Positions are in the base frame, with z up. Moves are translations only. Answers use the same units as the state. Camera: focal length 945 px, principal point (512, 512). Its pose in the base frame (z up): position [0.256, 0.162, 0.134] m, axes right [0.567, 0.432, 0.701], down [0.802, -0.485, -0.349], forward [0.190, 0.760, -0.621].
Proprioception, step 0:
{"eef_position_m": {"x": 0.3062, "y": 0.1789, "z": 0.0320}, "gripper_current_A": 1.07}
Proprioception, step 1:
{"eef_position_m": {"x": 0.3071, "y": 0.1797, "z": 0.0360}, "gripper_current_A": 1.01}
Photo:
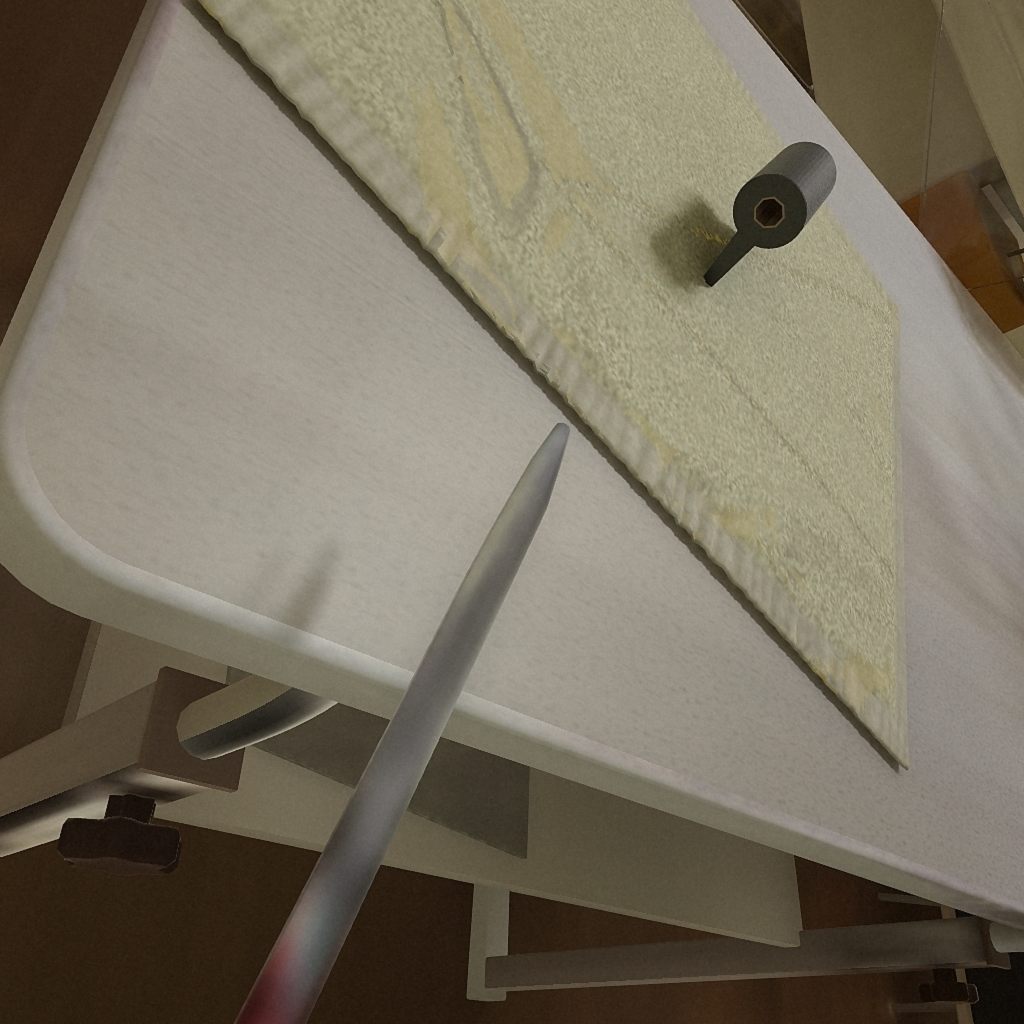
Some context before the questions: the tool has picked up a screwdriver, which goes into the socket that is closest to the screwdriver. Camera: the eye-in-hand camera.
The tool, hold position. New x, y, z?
{"x": 0.3071, "y": 0.1797, "z": 0.0360}

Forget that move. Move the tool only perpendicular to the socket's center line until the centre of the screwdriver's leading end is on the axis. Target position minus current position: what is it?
{"x": 0.0018, "y": 0.0000, "z": -0.0032}

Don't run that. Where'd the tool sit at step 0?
{"x": 0.3062, "y": 0.1789, "z": 0.0320}
